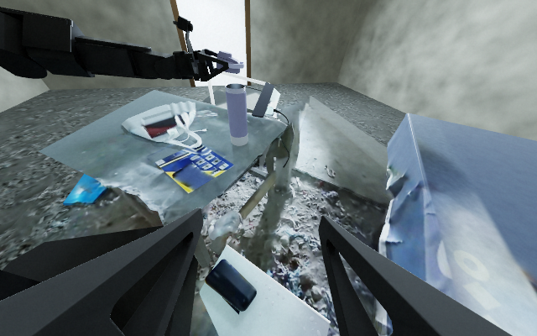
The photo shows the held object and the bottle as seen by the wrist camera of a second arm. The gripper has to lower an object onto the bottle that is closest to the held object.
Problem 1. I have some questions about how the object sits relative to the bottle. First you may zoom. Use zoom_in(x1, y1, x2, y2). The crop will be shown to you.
zoom_in(170, 10, 270, 110)
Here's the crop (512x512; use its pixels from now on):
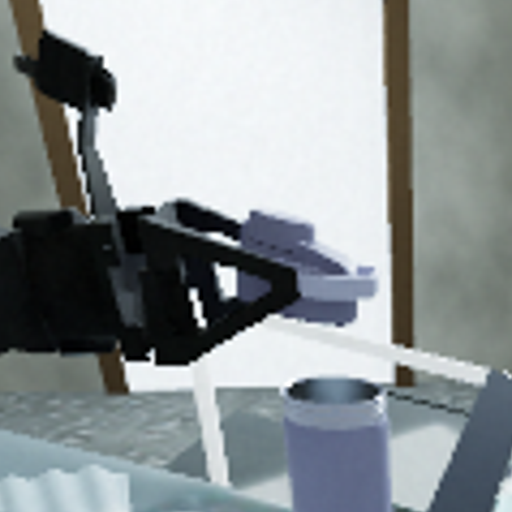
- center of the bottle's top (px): (333, 389)
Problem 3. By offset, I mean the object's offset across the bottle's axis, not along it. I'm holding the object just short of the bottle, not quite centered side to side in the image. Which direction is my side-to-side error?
Leftward.
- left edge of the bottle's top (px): (280, 388)
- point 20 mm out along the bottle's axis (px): (331, 353)
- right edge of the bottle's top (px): (385, 389)
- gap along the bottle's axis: 41.4 mm
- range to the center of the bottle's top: 58.6 cm
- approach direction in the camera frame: [-0.06, 0.75, 0.66]
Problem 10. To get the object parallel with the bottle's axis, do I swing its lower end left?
no
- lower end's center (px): (297, 308)
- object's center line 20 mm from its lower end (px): (300, 269)
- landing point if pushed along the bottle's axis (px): (304, 383)
